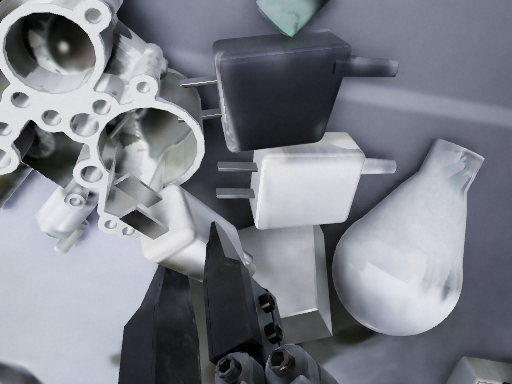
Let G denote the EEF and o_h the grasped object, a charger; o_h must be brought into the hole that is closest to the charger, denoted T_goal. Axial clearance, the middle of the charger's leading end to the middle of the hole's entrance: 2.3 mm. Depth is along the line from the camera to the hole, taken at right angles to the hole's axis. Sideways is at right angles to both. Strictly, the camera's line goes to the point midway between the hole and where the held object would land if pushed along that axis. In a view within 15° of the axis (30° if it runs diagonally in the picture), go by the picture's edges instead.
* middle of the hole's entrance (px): [245, 271]
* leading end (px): [248, 259]
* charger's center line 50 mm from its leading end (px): [184, 216]
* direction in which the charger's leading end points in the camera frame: [0.43, 0.42, 0.80]
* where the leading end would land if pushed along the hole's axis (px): [251, 263]
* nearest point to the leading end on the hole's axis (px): [242, 268]
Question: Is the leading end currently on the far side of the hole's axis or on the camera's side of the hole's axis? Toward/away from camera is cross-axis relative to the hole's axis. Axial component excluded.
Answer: far side
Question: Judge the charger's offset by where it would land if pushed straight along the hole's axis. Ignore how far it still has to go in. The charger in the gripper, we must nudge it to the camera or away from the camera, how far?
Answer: To the camera, 2.7 mm.
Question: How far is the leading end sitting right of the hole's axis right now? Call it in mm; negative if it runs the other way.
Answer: 4.1
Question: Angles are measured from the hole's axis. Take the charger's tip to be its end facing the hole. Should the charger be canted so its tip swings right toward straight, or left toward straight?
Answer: Left
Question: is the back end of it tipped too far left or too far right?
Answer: left
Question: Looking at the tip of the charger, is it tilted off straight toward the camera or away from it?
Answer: Away
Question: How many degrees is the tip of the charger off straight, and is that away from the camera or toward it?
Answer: 21°, away from the camera
